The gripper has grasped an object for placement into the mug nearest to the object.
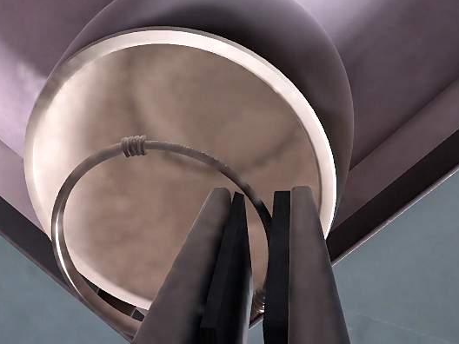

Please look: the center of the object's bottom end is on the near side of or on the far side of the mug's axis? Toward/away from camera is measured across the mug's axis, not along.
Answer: Far side
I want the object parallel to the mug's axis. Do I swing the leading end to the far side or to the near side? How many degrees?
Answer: Far side, 1.0°
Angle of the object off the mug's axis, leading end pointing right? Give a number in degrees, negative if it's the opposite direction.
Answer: -1.1
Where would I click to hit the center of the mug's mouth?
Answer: [166, 185]
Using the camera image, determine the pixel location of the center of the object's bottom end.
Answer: [164, 239]
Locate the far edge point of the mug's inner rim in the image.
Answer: [120, 290]
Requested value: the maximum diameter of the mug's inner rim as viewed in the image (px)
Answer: 296 px
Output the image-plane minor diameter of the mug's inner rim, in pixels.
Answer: 254 px
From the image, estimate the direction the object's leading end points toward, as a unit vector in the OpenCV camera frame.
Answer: [0.27, -0.33, 0.91]
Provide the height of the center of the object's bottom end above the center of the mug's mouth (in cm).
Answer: 1.08 cm
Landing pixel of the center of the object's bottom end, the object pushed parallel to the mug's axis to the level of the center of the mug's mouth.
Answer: [175, 213]
